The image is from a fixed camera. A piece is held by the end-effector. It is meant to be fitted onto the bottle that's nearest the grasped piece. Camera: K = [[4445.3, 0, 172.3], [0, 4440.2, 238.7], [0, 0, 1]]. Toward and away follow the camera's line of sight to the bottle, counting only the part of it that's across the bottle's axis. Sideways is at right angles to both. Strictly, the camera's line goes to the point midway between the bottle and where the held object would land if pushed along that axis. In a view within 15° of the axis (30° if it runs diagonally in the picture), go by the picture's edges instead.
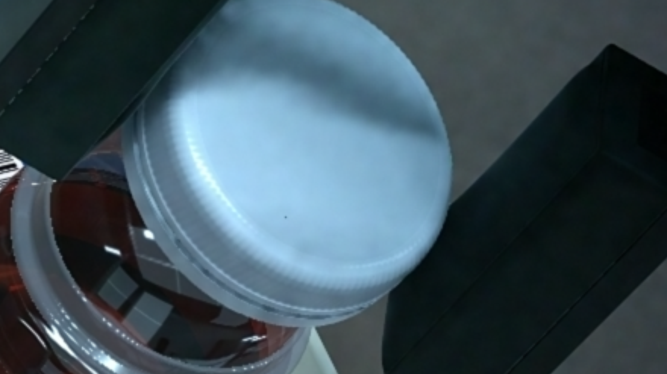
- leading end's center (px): (268, 171)
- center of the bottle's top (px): (216, 199)
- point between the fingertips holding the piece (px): (210, 249)
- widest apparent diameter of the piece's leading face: 334 px
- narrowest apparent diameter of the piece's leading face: 260 px
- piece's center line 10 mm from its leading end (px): (310, 138)
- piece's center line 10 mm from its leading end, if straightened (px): (308, 125)
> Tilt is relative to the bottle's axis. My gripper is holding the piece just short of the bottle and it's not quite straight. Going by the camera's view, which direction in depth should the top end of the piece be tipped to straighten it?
Away from the camera
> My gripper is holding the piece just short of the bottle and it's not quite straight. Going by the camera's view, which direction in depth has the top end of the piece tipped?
Toward the camera
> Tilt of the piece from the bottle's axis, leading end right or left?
left
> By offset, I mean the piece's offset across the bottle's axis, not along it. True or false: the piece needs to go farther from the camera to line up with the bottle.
False
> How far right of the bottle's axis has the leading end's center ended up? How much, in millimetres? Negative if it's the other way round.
2.6
